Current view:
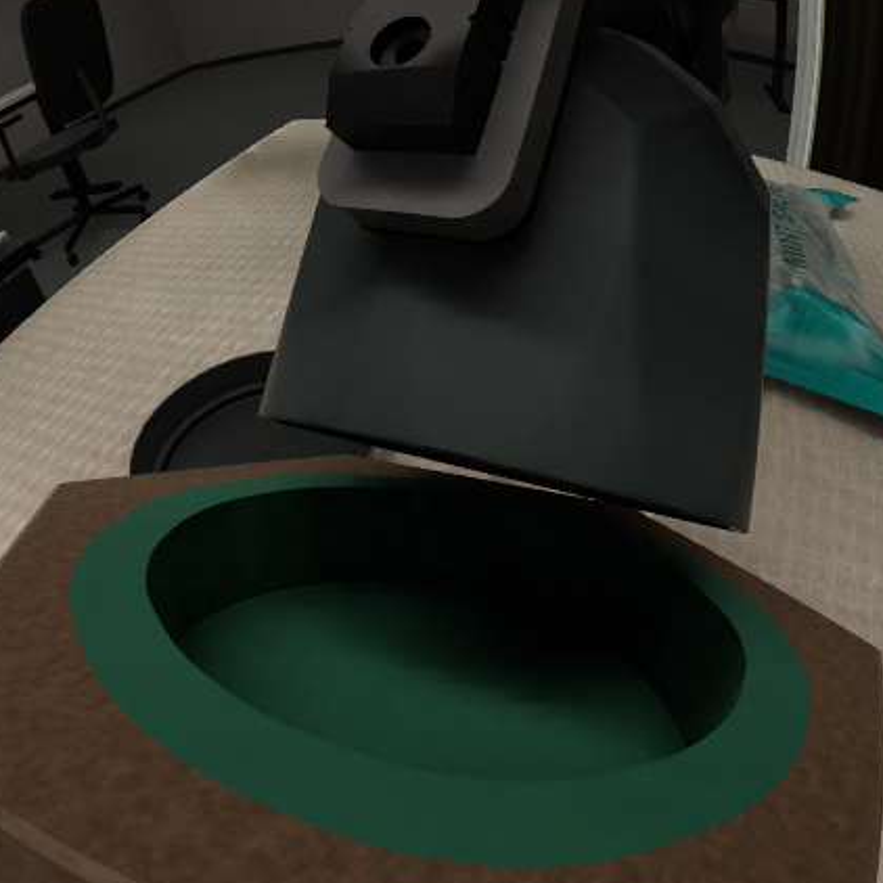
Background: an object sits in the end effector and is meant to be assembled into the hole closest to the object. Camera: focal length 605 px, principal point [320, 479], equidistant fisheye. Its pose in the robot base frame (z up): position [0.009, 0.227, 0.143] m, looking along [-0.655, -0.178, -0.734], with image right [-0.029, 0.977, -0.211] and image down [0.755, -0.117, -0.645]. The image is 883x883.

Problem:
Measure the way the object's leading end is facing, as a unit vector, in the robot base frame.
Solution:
[0.70, -0.34, -0.62]
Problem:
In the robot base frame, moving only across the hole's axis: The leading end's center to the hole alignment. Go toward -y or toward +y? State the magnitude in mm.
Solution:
-y, 6 mm
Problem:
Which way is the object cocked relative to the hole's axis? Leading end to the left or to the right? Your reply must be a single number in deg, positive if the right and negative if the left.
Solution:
-3
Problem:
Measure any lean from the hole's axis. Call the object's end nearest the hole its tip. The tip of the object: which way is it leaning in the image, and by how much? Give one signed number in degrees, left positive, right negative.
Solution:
3°
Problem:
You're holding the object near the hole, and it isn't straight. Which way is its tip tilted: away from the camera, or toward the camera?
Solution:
toward
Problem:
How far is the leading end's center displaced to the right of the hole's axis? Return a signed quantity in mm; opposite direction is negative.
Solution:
4
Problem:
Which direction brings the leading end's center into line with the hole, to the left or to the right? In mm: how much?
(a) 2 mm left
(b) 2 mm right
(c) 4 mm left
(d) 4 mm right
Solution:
c
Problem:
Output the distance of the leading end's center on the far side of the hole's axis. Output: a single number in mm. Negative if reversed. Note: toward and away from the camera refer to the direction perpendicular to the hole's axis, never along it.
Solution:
15
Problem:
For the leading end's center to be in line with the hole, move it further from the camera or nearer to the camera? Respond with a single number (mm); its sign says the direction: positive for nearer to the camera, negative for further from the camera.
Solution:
15
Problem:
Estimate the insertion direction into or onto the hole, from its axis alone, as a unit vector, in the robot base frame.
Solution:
[0.56, -0.26, -0.79]
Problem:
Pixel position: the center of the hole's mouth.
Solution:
[456, 573]
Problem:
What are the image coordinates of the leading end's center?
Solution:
[504, 474]
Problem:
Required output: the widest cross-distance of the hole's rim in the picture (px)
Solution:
607 px
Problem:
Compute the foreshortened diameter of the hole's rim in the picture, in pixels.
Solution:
273 px
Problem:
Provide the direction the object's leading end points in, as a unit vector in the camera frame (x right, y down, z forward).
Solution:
[-0.22, 0.97, 0.06]
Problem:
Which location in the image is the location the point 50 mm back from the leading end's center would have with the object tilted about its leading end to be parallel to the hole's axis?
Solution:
[544, 143]
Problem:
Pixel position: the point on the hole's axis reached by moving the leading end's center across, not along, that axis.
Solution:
[471, 493]
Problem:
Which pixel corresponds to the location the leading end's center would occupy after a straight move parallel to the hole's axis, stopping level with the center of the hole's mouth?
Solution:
[491, 543]
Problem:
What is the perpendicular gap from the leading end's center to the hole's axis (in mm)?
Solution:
15 mm
